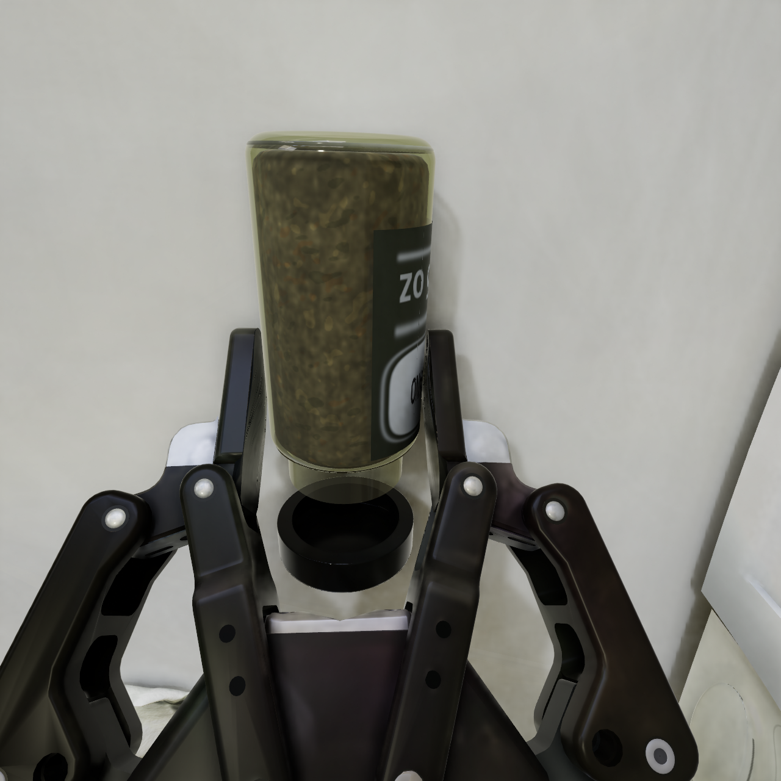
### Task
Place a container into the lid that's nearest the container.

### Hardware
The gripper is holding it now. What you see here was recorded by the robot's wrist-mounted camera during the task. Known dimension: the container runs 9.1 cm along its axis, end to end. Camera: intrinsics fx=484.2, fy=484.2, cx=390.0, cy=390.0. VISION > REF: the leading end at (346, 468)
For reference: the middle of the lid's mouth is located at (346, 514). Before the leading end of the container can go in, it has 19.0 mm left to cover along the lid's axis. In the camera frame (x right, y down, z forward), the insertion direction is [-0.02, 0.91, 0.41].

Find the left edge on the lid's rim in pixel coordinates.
(291, 516)
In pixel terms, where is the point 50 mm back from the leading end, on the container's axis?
(344, 311)
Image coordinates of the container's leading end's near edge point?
(346, 504)
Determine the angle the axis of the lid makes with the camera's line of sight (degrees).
51°
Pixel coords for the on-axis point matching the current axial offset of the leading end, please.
(345, 465)
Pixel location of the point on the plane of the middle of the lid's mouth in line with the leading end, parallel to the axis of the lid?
(347, 517)
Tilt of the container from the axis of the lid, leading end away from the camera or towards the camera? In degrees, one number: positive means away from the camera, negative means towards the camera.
+1
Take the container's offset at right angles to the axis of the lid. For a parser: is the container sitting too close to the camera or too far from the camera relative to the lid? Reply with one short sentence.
It is too close to the camera.
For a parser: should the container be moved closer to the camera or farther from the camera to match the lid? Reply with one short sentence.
It should be moved farther from the camera.
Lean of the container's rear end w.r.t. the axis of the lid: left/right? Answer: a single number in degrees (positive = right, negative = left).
0
